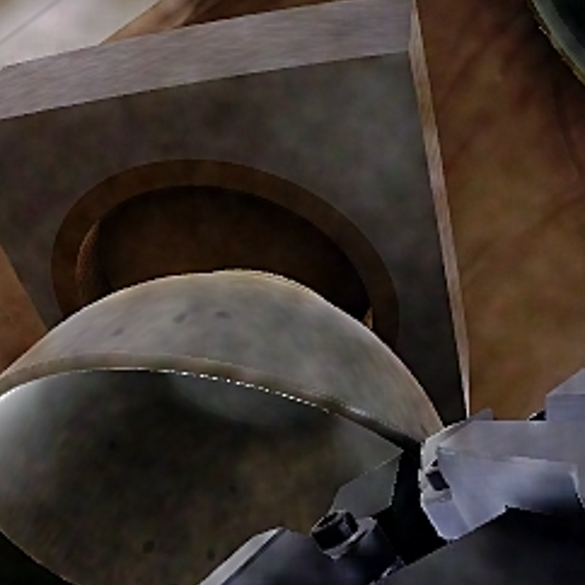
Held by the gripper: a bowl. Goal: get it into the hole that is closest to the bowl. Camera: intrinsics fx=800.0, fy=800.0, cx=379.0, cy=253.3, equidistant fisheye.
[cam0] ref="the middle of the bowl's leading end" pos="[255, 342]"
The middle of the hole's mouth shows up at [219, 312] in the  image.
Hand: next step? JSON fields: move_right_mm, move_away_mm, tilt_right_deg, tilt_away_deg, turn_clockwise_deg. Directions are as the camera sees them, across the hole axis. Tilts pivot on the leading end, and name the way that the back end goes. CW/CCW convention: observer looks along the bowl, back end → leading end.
{"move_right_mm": -11.6, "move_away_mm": 16.5, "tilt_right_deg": -1, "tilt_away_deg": -2, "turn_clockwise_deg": 0}
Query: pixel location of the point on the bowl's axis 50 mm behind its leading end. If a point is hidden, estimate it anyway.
[217, 511]
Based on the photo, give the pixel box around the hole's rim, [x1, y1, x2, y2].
[76, 185, 370, 410]
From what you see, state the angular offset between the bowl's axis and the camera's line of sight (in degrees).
49°
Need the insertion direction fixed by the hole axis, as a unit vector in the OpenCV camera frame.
[0.07, -0.63, 0.78]
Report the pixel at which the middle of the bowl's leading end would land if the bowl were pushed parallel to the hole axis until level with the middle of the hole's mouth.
[270, 283]
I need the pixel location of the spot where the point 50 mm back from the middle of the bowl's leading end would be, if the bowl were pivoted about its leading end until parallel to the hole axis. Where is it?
[215, 508]
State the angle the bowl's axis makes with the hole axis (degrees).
2°
